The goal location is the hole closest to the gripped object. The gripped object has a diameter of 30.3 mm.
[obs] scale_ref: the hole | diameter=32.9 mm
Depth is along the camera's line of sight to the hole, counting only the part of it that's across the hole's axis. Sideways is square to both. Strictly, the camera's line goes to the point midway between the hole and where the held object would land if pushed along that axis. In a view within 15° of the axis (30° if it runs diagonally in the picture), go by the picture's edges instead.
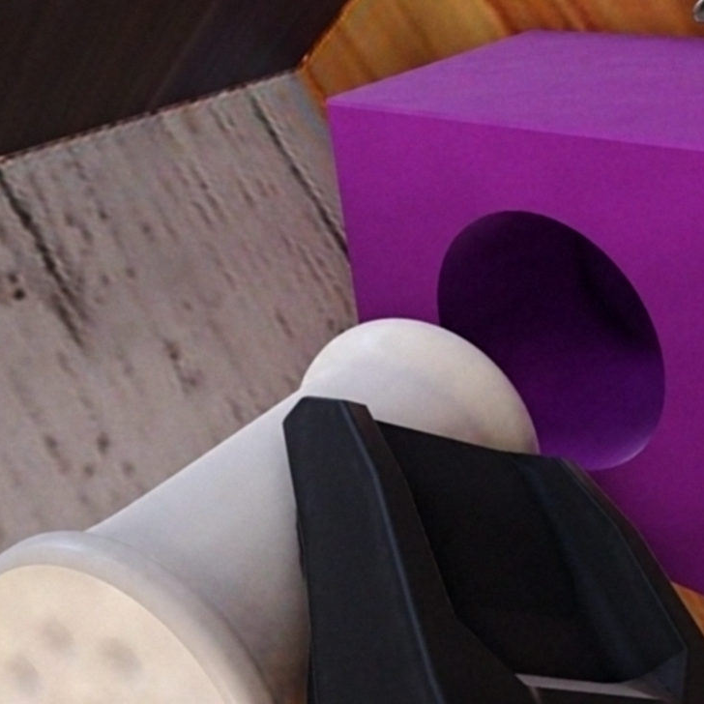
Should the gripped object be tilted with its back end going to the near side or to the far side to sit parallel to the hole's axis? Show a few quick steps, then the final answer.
If it were straight, the gripped object would be seen about 55° from end-on
It's seen about 38° from end-on
Its back end leans 55 - 38 = 17° to the near side, so its leading end points to the far side
=> far side
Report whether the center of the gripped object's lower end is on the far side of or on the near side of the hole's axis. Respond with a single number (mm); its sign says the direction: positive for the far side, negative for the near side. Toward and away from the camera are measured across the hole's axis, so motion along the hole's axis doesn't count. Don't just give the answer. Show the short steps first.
Leading end at [420, 441], hole at [541, 343]
Gap along the axis ≈ 15.5 mm
Pushed straight in, it lands at [504, 383]
Its miss has a component of 53.2 px to the far side
Scale that way ≈ 5.58 px/mm
Offset = 53.2 / 5.58 = 9.5 mm
=> 9.5
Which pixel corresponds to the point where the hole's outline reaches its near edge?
[629, 281]
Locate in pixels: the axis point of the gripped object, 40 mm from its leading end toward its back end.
[194, 651]
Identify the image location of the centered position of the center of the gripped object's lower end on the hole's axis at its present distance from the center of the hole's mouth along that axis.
[455, 401]
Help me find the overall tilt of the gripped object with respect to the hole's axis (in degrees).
18°
